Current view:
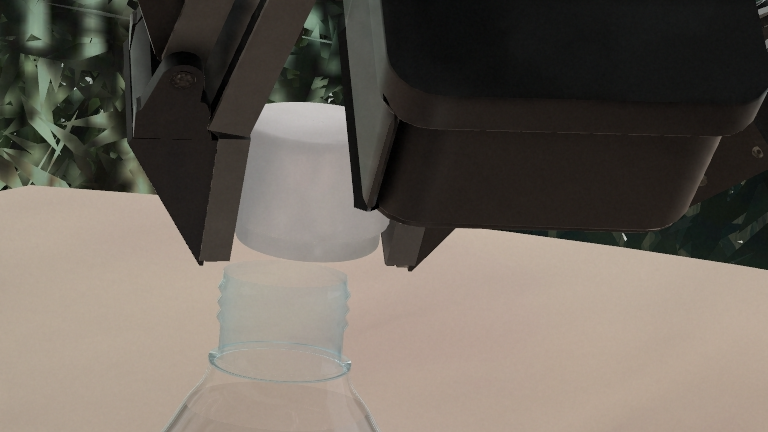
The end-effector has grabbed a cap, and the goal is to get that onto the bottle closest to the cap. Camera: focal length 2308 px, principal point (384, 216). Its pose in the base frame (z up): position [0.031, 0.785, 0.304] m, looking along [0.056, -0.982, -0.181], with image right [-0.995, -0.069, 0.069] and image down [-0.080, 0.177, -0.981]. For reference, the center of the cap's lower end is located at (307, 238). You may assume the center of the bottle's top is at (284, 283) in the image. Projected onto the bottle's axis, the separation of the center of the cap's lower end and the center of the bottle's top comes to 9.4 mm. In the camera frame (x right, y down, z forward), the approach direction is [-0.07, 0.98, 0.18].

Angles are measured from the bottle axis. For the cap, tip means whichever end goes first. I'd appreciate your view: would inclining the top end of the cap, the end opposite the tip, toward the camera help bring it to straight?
No

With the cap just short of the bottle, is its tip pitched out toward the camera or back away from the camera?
Back away from the camera

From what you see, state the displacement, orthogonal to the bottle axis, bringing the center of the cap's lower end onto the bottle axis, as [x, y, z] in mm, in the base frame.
[3.8, 0.8, 0.0]

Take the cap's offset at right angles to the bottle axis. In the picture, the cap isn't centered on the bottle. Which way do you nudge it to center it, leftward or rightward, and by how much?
Leftward, 3.9 mm

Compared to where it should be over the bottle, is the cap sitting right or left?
right

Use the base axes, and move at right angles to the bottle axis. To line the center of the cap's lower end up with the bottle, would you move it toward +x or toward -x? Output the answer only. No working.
+x

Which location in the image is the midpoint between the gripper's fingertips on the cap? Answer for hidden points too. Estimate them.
(302, 211)

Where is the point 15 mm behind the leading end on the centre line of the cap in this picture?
(313, 167)

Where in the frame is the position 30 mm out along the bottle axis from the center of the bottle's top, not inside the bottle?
(294, 136)

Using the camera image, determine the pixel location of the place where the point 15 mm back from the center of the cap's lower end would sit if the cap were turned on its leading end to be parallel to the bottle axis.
(311, 165)

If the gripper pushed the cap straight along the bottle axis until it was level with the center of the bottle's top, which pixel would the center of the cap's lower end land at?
(304, 284)
